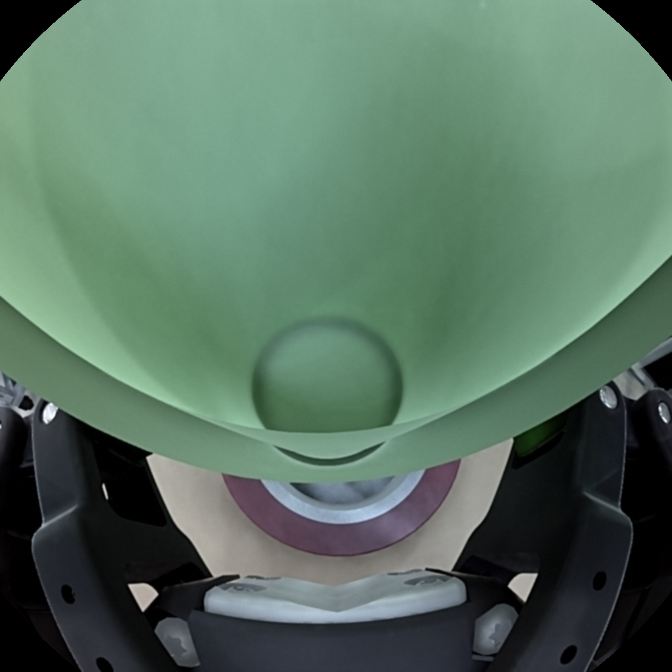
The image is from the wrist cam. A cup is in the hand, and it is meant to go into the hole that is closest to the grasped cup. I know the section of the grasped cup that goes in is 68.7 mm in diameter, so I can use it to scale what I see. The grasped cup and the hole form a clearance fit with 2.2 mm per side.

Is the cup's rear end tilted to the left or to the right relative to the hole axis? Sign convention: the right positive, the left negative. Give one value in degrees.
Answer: -1
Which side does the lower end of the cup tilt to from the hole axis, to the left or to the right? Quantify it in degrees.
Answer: 1° right
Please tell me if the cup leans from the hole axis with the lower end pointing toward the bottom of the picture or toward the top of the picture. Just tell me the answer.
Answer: Down
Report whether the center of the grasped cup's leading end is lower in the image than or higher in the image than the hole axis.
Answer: Higher
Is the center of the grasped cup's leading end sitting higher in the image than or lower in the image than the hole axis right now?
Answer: Higher
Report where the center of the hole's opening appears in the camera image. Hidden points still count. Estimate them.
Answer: [341, 429]
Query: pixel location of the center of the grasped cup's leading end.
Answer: [327, 387]
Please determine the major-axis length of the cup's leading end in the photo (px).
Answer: 152
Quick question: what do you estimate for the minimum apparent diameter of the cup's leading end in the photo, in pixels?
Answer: 143
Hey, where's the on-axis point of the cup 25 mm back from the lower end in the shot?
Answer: [326, 364]
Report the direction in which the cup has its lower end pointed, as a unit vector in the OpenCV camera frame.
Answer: [-0.02, 0.49, 0.87]
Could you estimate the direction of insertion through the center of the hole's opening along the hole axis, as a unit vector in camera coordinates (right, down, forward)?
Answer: [-0.03, 0.42, 0.91]
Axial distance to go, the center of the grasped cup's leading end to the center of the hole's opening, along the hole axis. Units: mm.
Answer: Unclear when looking along the axis: roughly 8 to 22 mm. A side view would help.
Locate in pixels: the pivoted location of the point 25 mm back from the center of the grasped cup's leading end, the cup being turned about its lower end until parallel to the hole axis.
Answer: [327, 368]
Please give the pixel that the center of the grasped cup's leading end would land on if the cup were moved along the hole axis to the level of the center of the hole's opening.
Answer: [327, 394]
